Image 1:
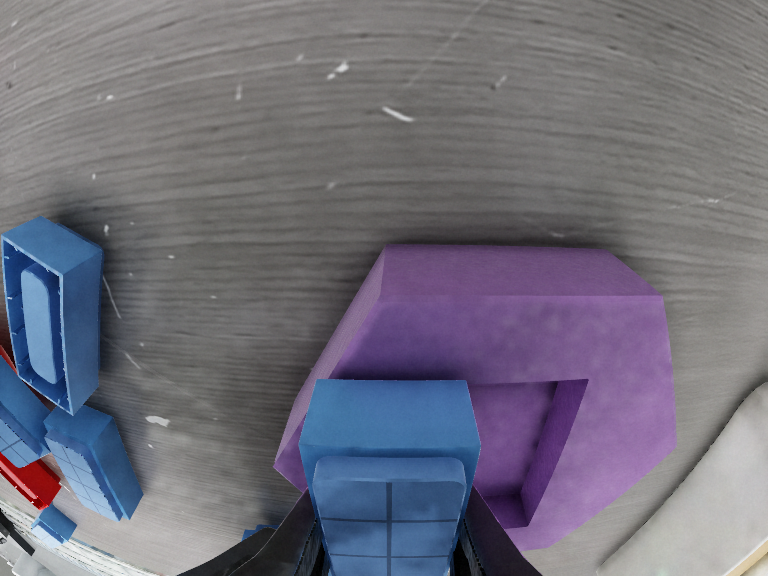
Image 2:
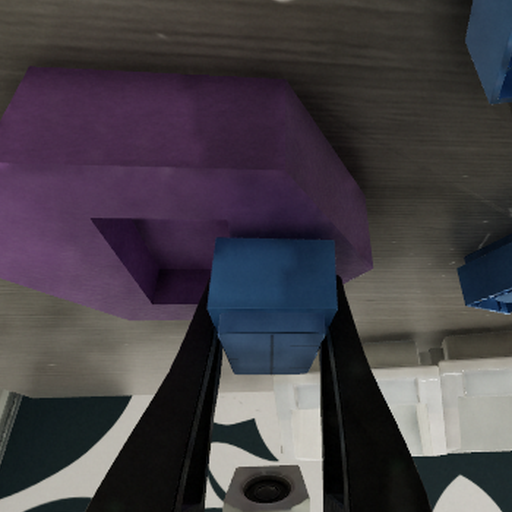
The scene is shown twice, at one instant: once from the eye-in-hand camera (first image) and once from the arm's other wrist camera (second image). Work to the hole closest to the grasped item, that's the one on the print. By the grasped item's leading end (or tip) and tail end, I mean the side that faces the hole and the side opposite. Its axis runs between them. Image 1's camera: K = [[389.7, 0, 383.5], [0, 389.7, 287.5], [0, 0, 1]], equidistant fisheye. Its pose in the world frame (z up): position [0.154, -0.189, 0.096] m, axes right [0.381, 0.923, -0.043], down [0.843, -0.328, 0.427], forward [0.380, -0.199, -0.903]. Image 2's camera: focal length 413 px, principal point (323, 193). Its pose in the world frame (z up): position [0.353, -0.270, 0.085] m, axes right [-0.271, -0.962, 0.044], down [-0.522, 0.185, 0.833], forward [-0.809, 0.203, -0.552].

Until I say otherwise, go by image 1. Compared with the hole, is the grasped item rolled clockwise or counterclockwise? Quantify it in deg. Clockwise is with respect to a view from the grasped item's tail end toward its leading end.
0°
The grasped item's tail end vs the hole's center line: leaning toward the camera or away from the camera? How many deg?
1° toward
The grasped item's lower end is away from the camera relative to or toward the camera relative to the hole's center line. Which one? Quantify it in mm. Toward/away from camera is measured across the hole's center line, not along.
8 mm toward
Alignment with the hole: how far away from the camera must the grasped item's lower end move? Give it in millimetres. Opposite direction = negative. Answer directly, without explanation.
8
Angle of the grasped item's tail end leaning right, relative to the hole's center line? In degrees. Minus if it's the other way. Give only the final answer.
1
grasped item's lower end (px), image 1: (390, 474)
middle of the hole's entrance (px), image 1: (498, 473)
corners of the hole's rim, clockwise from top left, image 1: (448, 384), (589, 378), (527, 526), (429, 533)
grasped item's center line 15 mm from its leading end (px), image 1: (389, 522)
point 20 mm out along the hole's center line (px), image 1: (510, 535)
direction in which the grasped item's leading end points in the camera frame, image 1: [0.03, -0.41, 0.91]
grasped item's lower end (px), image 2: (274, 281)
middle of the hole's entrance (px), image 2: (182, 270)
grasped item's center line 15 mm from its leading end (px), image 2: (272, 326)
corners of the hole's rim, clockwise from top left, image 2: (89, 217), (227, 219), (242, 303), (152, 304)
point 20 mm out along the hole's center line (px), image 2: (172, 333)
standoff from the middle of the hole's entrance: 2 mm
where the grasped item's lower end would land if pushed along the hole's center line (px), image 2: (274, 274)
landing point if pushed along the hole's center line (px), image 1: (390, 468)
